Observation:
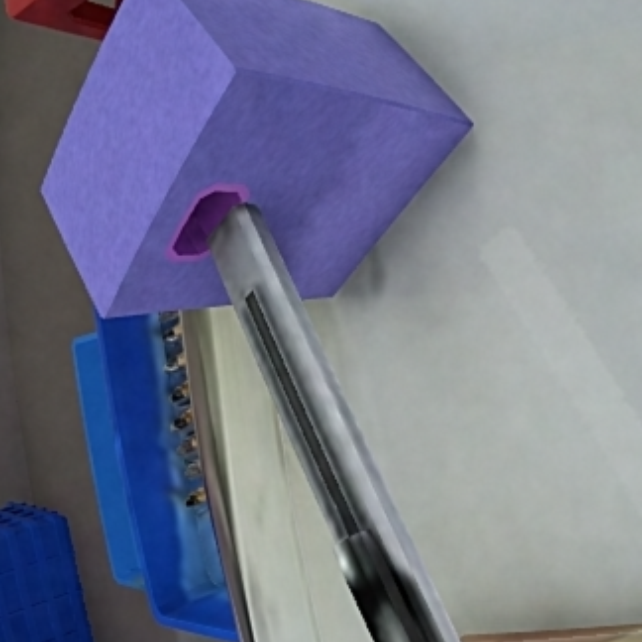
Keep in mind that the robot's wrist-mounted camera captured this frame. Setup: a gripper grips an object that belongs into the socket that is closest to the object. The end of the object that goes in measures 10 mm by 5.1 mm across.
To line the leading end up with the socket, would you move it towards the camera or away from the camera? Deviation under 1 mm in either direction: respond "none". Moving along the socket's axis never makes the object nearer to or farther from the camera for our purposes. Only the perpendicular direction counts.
towards

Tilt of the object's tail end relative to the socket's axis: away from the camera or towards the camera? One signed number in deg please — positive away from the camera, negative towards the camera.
+1

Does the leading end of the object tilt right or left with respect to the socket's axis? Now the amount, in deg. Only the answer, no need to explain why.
right, 8°

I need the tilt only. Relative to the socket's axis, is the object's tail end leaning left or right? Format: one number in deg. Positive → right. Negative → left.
-8

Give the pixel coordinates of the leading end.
(232, 225)

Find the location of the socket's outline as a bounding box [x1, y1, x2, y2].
[172, 190, 242, 255]

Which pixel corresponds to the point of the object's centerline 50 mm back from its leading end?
(368, 532)

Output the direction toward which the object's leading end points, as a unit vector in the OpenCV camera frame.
[-0.42, -0.89, 0.19]

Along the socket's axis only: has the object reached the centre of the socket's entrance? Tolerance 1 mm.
yes

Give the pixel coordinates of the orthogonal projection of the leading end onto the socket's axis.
(208, 227)

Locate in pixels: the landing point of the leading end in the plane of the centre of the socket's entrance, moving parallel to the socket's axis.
(230, 222)
